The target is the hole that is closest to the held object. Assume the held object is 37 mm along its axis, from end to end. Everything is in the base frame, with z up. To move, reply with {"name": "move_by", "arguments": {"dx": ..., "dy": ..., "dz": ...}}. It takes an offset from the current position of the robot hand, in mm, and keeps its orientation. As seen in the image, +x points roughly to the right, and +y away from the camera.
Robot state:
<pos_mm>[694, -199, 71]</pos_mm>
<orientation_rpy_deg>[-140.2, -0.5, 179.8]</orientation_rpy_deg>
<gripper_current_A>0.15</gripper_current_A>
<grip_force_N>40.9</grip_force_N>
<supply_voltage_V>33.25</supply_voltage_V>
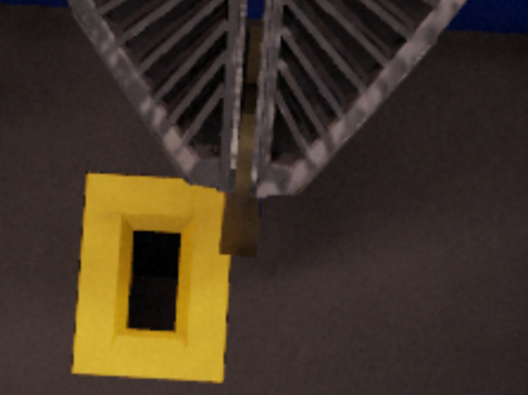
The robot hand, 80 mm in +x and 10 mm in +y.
{"name": "move_by", "arguments": {"dx": 80, "dy": 10, "dz": 0}}
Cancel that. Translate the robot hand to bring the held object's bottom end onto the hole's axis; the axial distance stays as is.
{"name": "move_by", "arguments": {"dx": -10, "dy": -1, "dz": 0}}
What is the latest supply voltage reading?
33.25 V
